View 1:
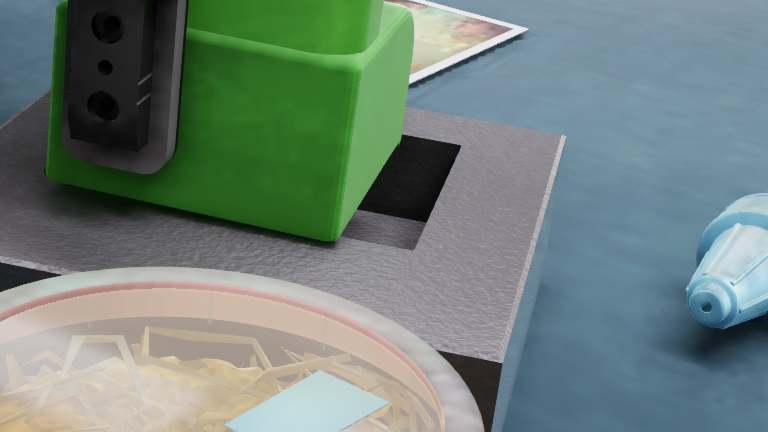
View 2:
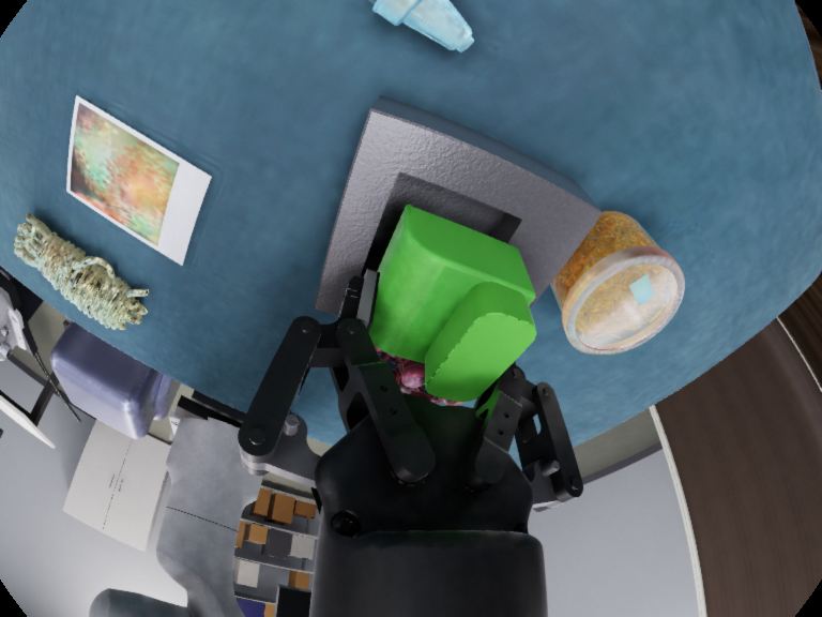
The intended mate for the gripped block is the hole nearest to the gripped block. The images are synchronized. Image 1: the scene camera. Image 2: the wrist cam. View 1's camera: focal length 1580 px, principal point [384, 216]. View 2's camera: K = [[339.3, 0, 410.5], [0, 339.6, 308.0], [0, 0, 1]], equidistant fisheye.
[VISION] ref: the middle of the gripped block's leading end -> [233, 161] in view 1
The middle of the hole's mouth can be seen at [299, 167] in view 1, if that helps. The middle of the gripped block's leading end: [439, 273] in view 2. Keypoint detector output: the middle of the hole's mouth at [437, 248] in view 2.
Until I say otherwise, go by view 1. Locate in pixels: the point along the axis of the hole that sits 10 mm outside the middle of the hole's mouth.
[303, 125]

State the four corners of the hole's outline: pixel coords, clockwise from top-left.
[204, 98], [461, 145], [413, 250], [112, 192]

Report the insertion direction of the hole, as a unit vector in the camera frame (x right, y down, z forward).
[-0.12, 0.91, 0.40]

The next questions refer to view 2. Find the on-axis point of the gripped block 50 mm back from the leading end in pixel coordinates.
[444, 343]

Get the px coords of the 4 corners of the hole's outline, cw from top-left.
[399, 171], [522, 219], [465, 307], [360, 276]

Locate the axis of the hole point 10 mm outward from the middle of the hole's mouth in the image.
[438, 259]

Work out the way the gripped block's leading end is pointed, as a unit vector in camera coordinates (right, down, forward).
[0.03, -0.68, 0.73]

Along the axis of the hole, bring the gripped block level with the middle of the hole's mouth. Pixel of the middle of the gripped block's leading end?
[439, 271]

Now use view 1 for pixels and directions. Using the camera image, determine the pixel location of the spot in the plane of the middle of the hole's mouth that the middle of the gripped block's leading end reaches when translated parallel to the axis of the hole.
[232, 167]

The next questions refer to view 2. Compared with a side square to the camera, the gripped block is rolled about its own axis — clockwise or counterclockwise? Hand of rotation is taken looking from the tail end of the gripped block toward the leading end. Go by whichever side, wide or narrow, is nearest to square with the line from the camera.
Clockwise

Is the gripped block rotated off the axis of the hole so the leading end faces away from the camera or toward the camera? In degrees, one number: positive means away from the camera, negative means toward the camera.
1.4

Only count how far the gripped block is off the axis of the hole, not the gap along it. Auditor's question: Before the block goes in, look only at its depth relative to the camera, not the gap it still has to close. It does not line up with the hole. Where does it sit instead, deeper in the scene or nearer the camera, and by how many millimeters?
Deeper in the scene, 15 mm

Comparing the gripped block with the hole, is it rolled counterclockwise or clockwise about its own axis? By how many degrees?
Clockwise, 1.4°

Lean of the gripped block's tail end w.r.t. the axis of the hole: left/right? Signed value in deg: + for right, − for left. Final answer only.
-0.3

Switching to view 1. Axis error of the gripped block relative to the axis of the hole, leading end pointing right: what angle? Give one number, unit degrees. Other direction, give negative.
-1.3
